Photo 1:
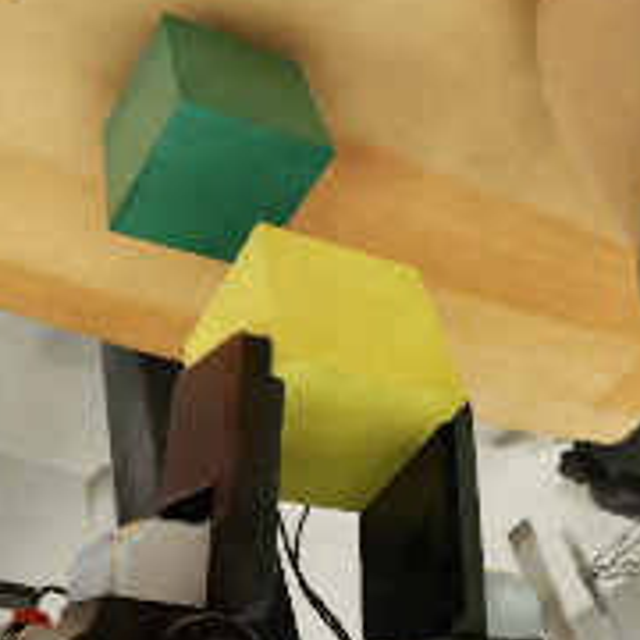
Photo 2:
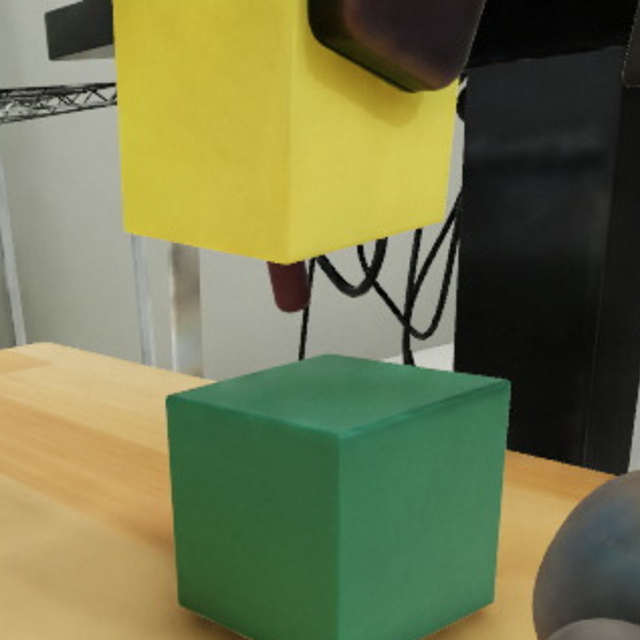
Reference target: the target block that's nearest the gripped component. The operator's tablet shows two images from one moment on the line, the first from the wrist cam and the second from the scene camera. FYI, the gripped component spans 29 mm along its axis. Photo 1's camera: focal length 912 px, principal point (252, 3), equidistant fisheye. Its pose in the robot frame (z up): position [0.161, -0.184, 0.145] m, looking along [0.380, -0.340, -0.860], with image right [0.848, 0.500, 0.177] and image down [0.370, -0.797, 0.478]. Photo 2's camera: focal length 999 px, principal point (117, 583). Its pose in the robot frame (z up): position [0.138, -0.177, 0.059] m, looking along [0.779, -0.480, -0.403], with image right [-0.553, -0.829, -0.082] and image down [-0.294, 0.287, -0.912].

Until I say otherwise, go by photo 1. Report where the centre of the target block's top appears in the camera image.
(221, 194)
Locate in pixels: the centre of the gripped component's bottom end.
(299, 309)
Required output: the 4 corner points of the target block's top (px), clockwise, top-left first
(180, 99), (340, 152), (256, 272), (105, 232)
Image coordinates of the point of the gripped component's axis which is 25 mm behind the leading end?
(324, 424)
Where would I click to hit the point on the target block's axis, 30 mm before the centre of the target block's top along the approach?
(253, 328)
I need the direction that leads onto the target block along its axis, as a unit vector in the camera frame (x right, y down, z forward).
[-0.18, -0.48, 0.86]
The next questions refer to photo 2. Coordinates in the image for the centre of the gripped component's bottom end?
(280, 227)
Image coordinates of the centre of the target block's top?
(332, 386)
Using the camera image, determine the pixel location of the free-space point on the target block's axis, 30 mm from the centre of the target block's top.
(334, 111)
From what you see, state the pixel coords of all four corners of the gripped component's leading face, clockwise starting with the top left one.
(121, 233), (276, 198), (446, 222), (286, 266)
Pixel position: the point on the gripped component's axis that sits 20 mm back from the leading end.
(285, 49)
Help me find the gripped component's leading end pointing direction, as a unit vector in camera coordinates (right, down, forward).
[0.05, 0.86, 0.51]
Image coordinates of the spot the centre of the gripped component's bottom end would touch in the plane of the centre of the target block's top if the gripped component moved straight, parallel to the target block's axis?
(282, 363)
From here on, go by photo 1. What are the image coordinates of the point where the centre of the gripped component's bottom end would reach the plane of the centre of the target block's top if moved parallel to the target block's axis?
(278, 238)
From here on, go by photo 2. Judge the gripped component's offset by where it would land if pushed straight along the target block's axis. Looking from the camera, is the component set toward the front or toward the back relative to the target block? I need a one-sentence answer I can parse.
It is set toward the back.
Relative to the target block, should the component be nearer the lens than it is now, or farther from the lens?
Nearer
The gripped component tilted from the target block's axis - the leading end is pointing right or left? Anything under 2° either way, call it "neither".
left
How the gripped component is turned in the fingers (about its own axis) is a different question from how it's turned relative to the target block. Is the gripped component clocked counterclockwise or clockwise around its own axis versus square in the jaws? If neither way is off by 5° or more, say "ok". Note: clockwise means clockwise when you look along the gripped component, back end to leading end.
ok
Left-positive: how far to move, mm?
-6 mm
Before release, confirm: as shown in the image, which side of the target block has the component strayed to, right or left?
Left
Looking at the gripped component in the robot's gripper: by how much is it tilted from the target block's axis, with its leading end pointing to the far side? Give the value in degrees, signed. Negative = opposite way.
6
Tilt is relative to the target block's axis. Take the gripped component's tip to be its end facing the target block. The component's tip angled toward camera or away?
away
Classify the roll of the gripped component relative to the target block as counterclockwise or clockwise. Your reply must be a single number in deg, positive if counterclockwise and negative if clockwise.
2
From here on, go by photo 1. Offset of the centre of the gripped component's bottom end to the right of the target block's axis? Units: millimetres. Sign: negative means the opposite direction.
8
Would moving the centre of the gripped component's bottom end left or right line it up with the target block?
left
